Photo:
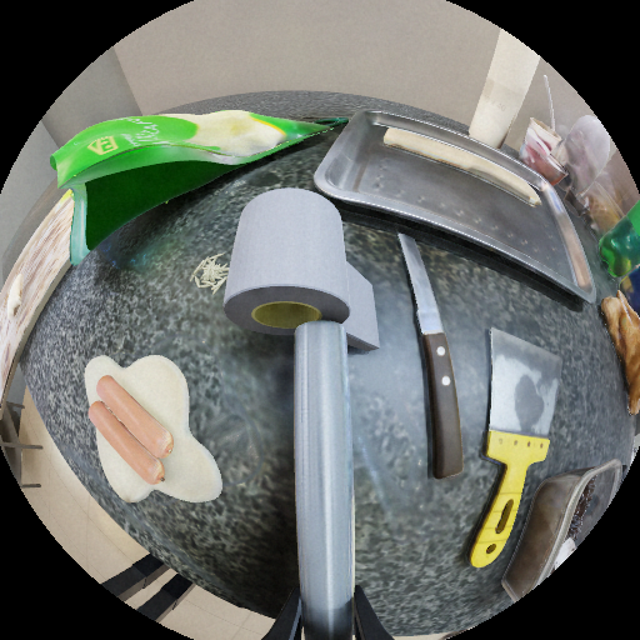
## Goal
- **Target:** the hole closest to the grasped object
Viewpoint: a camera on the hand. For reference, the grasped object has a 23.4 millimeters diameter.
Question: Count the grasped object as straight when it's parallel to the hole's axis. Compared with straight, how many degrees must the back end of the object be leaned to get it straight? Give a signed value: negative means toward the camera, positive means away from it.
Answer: +4.7°
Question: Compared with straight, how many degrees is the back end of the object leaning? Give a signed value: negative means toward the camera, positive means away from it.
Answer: -4.7°
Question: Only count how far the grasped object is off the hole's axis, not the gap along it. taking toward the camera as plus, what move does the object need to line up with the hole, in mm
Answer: +6.3 mm
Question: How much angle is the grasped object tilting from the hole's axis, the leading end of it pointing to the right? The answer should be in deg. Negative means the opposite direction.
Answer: 0.6
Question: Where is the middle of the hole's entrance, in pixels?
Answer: (286, 316)
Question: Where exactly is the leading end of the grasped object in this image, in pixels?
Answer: (320, 331)
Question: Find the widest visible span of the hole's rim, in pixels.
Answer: 65
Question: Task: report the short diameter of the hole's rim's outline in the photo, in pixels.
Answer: 24
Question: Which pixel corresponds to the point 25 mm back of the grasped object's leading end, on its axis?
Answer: (321, 385)
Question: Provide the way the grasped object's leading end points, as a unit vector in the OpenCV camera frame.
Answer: [-0.02, -0.90, 0.44]
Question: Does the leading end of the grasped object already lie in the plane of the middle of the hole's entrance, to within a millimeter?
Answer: No
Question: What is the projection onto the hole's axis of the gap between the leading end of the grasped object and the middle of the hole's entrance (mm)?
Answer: 4.7
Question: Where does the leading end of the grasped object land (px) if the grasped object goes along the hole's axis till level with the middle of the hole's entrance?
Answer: (320, 321)
